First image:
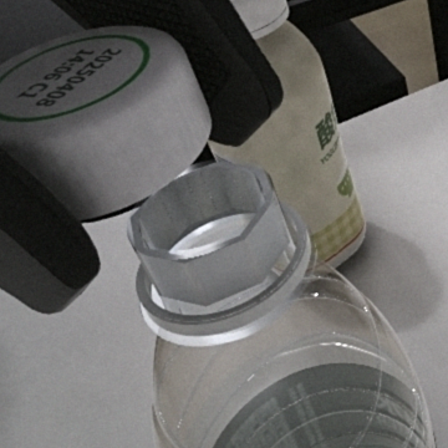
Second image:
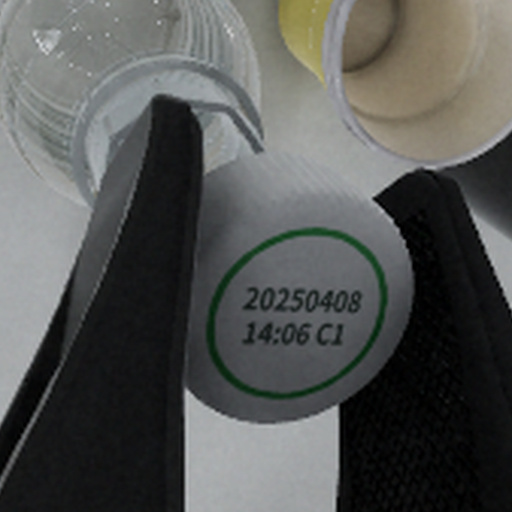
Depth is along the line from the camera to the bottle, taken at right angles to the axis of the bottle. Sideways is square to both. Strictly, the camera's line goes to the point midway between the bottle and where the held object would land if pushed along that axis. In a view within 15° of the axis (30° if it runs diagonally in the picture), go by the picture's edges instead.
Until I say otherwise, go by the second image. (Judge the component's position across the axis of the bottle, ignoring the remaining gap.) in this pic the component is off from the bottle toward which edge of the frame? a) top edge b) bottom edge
b
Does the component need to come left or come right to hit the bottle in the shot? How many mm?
Left, 6.4 mm
